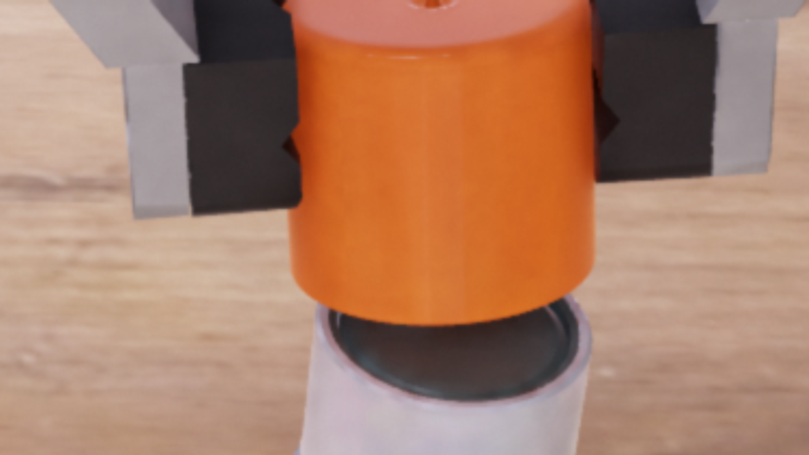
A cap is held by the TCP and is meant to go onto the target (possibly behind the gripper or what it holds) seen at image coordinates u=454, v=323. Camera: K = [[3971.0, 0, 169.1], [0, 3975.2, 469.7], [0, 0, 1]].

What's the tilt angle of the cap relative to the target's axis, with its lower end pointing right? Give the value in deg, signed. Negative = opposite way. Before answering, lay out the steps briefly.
Lower end at [442, 259]
20 mm back along its center line: [434, 44]
If it were straight, that would be at [467, 66]
The difference has a component of 35.5 px left
At about 11.9 px/mm, that's 35.5 / 11.9 = 3.0 mm
Its top leans asin(3.0 / 20) = 9° that way, so its lower end points right
Final answer: +9
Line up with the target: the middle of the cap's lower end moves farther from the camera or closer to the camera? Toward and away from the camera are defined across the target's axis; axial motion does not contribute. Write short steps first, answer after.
Lower end at [442, 259], target at [454, 323]
Gap along the axis ≈ 5.8 mm
Pushed straight on, it lands at [435, 313]
Its miss has a component of 7.8 px farther from the camera
Scale that way ≈ 6.8 px/mm
Offset = 7.8 / 6.8 = 1.1 mm
Final answer: Closer
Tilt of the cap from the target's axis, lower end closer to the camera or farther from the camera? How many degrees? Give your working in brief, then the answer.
If it were straight, the cap would be seen about 54° from end-on
It's seen about 65° from end-on
Its top leans 65 - 54 = 11° farther from the camera, so its lower end points closer to the camera
Final answer: 11 degrees closer
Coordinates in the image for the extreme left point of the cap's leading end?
[290, 261]
